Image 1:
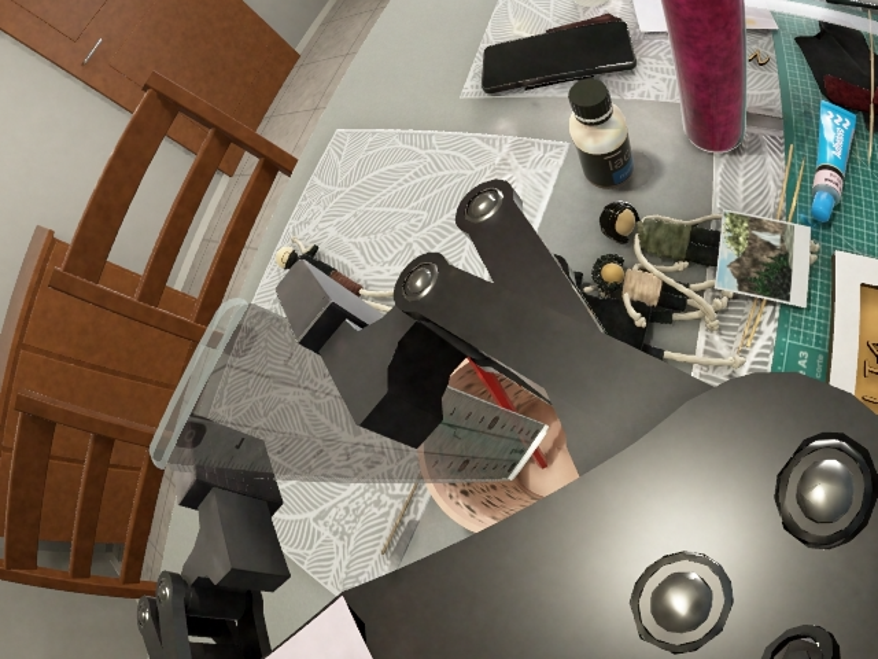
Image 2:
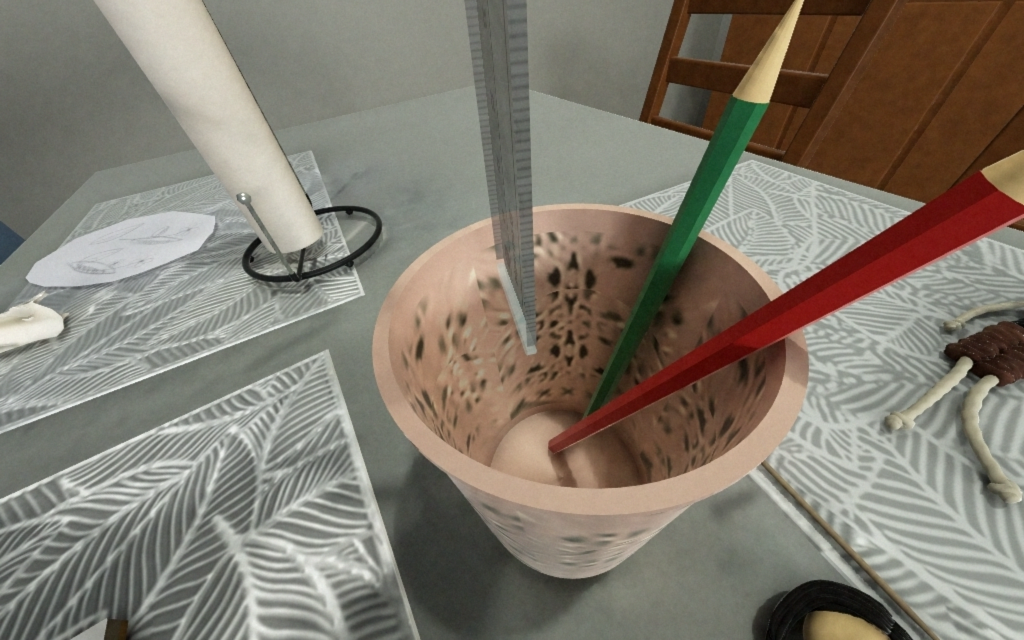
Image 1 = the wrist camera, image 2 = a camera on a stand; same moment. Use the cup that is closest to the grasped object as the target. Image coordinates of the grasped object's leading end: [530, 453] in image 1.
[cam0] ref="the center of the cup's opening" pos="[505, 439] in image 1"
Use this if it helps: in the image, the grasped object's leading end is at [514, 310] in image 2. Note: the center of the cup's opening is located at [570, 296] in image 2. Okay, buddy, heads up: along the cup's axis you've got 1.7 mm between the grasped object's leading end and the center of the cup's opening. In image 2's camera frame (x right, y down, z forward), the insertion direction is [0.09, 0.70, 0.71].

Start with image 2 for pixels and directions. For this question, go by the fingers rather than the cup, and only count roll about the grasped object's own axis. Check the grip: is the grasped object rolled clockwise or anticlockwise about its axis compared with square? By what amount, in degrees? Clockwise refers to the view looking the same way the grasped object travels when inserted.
9° anticlockwise
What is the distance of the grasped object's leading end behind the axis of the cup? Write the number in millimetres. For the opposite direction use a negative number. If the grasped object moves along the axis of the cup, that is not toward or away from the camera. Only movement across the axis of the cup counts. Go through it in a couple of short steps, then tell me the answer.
Image 2: leading end at [514, 310], cup at [570, 296]
Image 1: leading end at [530, 453], cup at [505, 439]
Let g be the gap along the axis, d the offset away from image 2's camera, and s the offset to the right in image 2
s ≈ -12.8 mm
In image 2 it looks -3.5 mm out along the axis: 0.75 g + 0.66 d + 0.07 s = -3.5
In image 1 it looks 4.2 mm across the axis (down is positive): 0.74 d - 0.67 s = 4.2
Solving: g = 1.7 mm, d = -5.9 mm
=> -5.9
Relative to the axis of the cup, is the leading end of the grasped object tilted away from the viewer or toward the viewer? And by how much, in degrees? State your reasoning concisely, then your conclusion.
Leading end at [514, 310]
30 mm back along its center line: [503, 177]
If it were straight, that would be at [499, 178]
The difference has a component of 0.1 px away from the viewer
At about 2.6 px/mm, that's 0.1 / 2.6 = 0.0 mm
Its tail end leans asin(0.0 / 30) = 0° that way
=> 0°
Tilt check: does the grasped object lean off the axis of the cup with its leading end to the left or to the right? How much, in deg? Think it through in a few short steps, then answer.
Leading end at [514, 310]
30 mm back along its center line: [503, 177]
If it were straight, that would be at [499, 178]
The difference has a component of 4.2 px to the right
At about 6.1 px/mm, that's 4.2 / 6.1 = 0.7 mm
Its tail end leans asin(0.7 / 30) = 1° that way, so its leading end points to the left
=> 1° left
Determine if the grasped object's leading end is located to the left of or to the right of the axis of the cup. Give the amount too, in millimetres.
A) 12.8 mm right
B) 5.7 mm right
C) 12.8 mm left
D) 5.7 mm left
C
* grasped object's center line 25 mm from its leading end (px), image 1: [512, 450]
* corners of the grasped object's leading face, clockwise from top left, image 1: [546, 425], [549, 428], [513, 479], [510, 477]
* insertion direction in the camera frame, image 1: [0.45, 0.27, 0.85]
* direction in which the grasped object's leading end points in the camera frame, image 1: [0.46, 0.29, 0.84]
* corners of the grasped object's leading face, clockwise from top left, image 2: [498, 274], [505, 273], [536, 357], [527, 359]
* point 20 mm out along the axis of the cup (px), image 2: [573, 220]
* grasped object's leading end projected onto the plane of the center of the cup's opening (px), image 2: [515, 316]
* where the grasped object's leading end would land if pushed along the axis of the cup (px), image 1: [531, 453]
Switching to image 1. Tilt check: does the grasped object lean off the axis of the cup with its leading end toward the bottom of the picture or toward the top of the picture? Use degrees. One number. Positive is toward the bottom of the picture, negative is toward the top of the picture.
1
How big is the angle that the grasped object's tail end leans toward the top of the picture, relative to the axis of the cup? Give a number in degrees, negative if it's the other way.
1
